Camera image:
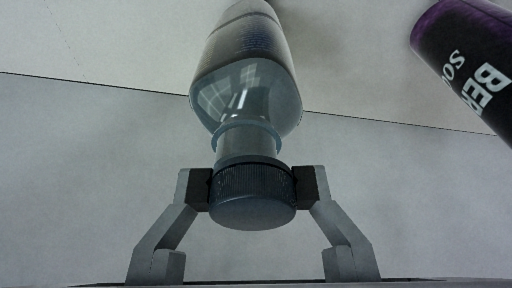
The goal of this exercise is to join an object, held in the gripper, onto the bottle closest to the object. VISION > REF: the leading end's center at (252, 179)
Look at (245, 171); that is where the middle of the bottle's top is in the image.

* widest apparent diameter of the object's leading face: 80 px
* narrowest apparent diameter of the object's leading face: 42 px
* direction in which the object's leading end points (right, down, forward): [-0.01, -0.76, 0.65]
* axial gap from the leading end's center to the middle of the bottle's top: 4 mm
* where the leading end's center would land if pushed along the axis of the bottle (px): (252, 171)
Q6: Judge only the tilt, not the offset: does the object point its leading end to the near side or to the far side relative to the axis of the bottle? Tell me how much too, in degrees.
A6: 1° to the far side
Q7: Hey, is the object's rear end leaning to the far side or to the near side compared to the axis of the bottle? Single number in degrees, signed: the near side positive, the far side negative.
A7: +1
